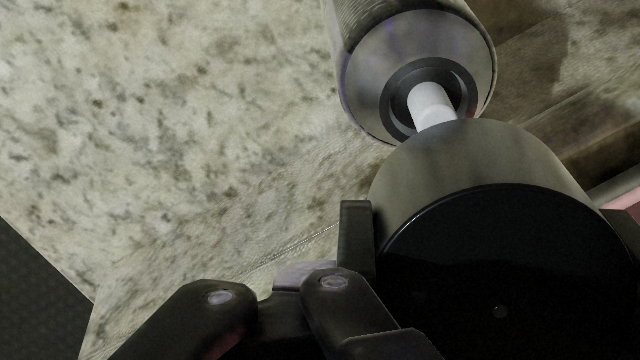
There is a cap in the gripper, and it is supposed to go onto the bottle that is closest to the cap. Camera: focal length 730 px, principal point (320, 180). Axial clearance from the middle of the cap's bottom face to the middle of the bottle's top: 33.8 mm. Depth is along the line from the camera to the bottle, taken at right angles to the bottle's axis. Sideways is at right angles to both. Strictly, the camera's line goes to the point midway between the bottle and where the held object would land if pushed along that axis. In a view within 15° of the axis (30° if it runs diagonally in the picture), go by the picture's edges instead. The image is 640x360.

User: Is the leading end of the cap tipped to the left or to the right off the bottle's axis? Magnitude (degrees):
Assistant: Right, 1.3°
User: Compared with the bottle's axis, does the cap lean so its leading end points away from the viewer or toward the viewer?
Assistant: Away
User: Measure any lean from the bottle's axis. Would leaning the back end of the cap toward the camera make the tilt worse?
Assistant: Yes
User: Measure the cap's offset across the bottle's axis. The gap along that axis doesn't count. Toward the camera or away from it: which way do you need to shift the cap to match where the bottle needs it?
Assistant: Toward
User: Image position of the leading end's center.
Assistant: (468, 217)
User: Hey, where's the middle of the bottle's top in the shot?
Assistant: (437, 125)
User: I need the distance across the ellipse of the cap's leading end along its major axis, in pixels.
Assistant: 210 px
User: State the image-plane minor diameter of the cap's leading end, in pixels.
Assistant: 189 px
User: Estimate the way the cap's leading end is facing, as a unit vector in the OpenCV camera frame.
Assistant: [0.06, -0.33, 0.94]
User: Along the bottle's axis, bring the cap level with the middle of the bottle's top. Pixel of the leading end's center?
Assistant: (440, 151)
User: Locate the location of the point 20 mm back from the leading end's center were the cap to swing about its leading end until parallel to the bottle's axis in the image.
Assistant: (489, 267)
